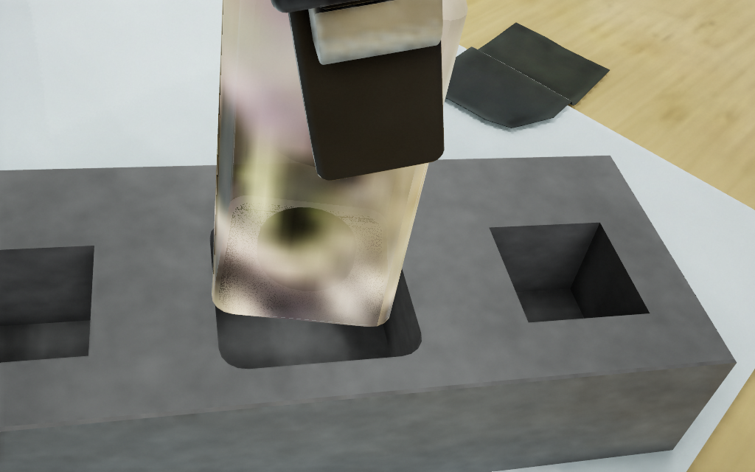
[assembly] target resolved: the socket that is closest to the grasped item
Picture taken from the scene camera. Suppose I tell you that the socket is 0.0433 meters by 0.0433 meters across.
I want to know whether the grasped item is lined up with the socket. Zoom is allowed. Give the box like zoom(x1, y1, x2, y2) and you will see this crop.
zoom(80, 12, 540, 472)
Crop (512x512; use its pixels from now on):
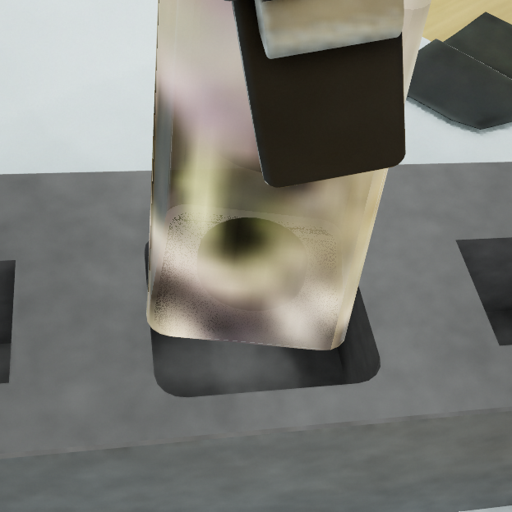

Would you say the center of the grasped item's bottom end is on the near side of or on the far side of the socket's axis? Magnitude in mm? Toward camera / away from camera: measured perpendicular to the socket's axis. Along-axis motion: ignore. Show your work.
Leading end at (250, 276), socket at (258, 303)
Gap along the axis ≈ 2.5 mm
Pushed straight in, it lands at (249, 284)
Its miss has a component of 17.7 px to the far side
Scale that way ≈ 3.63 px/mm
Offset = 17.7 / 3.63 = 4.9 mm
So: far side, 4.9 mm

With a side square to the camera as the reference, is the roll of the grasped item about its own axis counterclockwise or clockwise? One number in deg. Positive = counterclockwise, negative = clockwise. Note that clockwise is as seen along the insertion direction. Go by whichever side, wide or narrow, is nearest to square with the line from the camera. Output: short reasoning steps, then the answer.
Across its leading end, its midline runs from (155, 266) to (343, 285)
Square to the camera, that would run from (156, 263) to (343, 288)
So it's rolled about 3° counterclockwise
So: 3

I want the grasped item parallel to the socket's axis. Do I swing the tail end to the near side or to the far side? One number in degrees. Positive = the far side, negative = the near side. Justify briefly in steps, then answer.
If it were straight, the grasped item would be seen about 44° from end-on
It's seen about 46° from end-on
Its tail end leans 46 - 44 = 2° to the far side, so its leading end points to the near side
So: -2

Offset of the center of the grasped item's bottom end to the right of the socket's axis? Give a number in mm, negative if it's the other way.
-2.2

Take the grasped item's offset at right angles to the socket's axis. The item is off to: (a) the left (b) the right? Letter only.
a

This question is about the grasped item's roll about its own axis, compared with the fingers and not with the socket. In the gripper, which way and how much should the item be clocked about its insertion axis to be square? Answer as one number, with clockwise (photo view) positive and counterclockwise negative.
-10°

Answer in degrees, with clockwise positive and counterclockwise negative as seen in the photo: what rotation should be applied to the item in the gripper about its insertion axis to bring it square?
-10°

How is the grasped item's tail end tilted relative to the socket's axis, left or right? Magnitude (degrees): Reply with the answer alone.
right, 1 deg

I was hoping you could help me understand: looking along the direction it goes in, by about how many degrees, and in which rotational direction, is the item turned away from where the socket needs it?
11° clockwise

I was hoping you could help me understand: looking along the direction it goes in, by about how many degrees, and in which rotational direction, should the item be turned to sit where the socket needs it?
11° counterclockwise
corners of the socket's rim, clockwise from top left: (142, 232), (340, 224), (386, 380), (156, 400)
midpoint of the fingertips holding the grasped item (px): (313, 90)
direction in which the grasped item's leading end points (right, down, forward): [-0.16, 0.73, 0.67]
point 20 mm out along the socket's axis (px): (266, 231)
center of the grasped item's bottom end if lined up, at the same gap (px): (259, 294)
